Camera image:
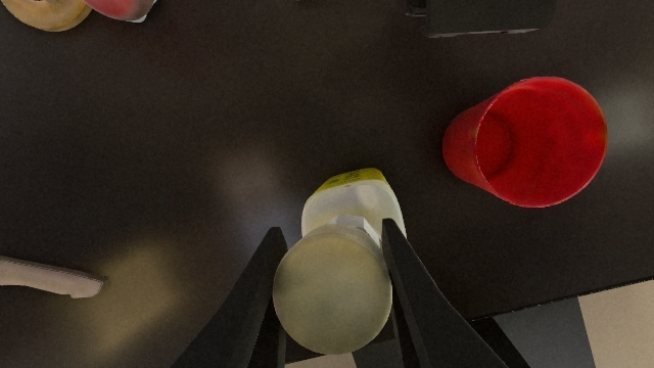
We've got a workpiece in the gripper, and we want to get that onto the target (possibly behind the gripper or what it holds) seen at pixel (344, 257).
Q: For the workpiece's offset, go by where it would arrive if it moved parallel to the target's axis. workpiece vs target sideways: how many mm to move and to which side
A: 1.9 mm, right

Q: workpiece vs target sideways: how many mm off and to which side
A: 1.9 mm, left

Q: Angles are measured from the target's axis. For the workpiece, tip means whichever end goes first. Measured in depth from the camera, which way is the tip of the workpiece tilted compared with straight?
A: Away from the camera

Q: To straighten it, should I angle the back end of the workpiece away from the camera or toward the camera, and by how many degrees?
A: Away from the camera, 8 degrees
